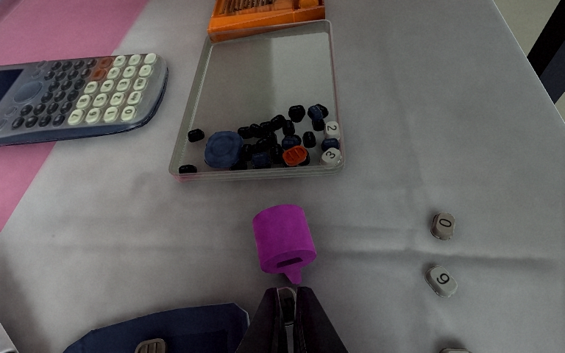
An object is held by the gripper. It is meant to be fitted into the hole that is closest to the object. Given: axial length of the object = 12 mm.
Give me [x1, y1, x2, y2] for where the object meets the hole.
[220, 233, 340, 353]
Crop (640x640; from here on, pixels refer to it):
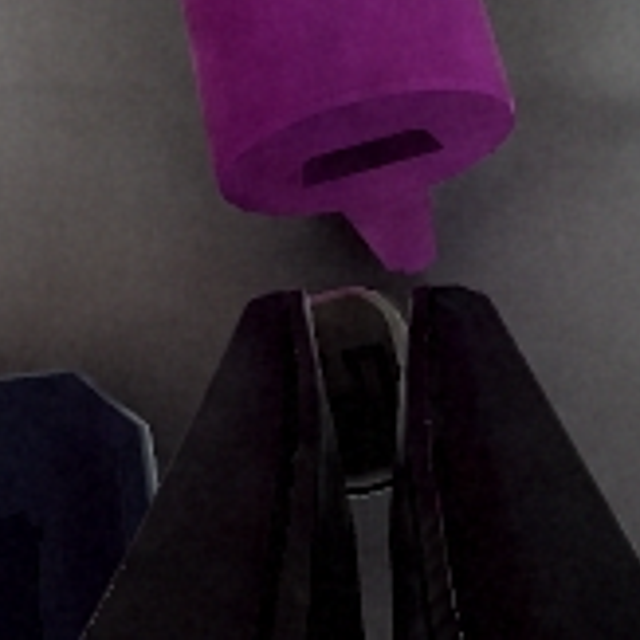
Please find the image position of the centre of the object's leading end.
(331, 286)
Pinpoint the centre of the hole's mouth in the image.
(368, 156)
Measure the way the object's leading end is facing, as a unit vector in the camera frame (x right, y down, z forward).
[-0.22, -0.81, 0.54]
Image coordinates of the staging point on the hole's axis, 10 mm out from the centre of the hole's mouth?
(408, 318)
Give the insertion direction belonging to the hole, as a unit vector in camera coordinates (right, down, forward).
[-0.22, -0.79, 0.57]
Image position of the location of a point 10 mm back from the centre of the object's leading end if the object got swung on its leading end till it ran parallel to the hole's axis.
(369, 458)
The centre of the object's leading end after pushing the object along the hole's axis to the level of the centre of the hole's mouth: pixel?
(309, 189)
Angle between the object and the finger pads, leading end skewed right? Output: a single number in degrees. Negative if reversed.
-9.8
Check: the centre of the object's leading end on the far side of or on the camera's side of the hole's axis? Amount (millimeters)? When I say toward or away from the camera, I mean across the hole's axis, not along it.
Far side, 3.3 mm
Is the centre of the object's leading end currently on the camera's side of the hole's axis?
No
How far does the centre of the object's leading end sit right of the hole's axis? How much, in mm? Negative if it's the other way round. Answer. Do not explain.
-4.1
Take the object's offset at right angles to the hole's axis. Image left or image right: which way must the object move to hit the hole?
Image right
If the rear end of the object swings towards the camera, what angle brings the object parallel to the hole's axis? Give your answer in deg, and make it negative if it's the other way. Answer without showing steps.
1.6
